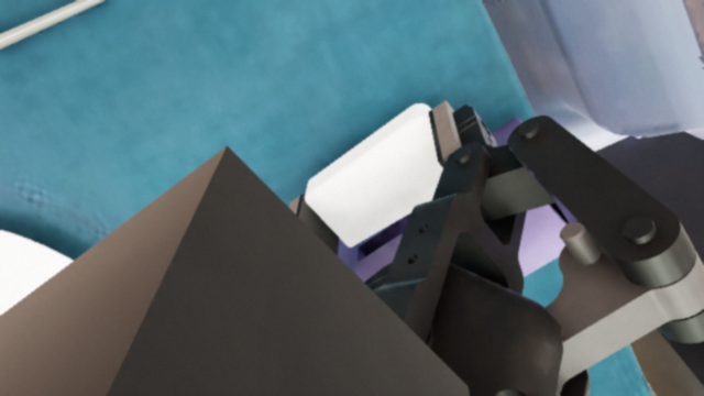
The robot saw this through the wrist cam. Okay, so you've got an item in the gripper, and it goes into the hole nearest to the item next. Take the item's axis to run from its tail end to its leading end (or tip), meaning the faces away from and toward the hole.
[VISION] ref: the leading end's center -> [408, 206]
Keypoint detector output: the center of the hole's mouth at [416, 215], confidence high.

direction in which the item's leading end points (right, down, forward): [0.61, 0.68, 0.40]
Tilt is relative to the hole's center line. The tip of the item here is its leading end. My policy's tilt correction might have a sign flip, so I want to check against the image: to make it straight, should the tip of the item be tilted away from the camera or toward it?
The tip should be tilted toward the camera.
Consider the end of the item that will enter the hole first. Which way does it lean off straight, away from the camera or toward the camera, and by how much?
Away from the camera, 8°
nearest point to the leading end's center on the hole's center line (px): [408, 205]
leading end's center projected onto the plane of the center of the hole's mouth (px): [416, 216]
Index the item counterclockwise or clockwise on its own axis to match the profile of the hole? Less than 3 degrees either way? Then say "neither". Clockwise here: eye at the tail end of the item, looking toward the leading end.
counterclockwise
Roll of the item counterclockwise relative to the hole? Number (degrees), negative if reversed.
-7
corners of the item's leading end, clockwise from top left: [351, 231], [470, 160], [474, 177], [349, 249]
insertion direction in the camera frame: [0.61, 0.74, 0.28]
